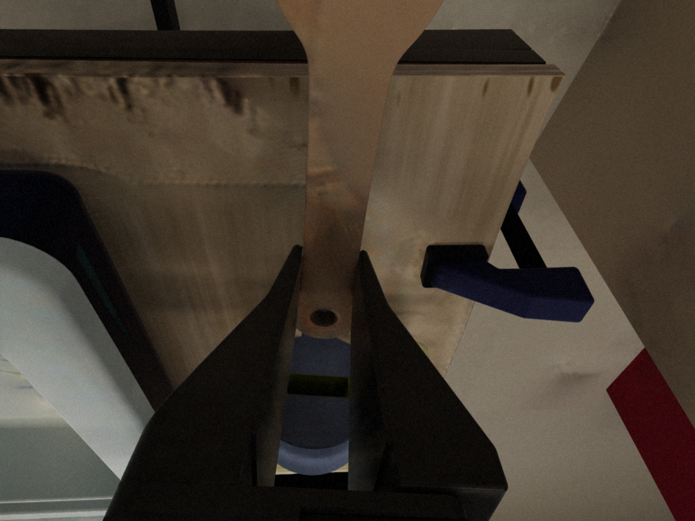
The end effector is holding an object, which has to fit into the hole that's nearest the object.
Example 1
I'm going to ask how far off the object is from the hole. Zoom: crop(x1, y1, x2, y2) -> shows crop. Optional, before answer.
crop(150, 100, 480, 430)
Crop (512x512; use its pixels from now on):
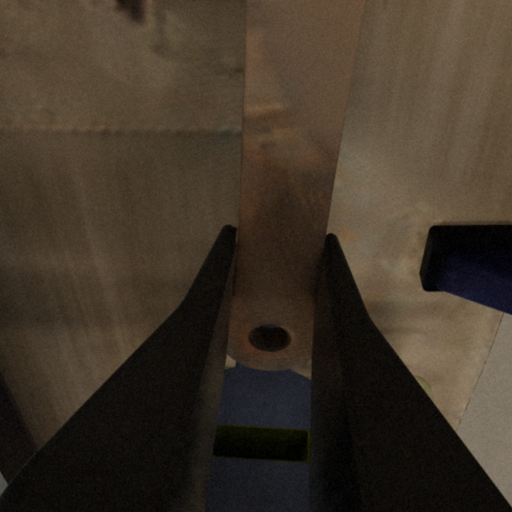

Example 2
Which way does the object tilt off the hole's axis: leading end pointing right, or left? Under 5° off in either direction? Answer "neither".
neither

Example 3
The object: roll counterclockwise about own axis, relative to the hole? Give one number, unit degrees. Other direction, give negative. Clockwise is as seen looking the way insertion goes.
0

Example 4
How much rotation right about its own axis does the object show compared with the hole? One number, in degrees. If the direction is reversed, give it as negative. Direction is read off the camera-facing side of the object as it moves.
0

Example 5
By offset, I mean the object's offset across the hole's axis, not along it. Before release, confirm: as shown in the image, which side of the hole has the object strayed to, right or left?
Right

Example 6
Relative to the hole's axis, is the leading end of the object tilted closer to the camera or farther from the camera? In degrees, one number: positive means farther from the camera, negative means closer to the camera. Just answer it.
-1

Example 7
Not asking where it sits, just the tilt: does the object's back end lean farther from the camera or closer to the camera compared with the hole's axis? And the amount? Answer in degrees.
Farther, 1°

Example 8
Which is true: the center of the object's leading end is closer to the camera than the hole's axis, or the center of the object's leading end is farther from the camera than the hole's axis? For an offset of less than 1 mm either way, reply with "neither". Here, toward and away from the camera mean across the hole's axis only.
Farther

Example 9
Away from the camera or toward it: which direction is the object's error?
Away from the camera.

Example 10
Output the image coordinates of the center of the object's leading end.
(267, 359)

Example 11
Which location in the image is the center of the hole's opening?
(257, 442)

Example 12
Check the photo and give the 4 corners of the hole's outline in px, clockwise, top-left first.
(209, 424), (307, 430), (307, 461), (205, 455)

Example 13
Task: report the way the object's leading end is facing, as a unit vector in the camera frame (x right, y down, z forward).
[-0.11, 0.72, 0.69]

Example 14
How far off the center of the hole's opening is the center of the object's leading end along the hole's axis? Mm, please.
30.4 mm

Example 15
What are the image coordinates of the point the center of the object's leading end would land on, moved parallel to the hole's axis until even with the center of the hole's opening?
(261, 423)

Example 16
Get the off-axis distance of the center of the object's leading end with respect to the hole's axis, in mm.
6.2 mm
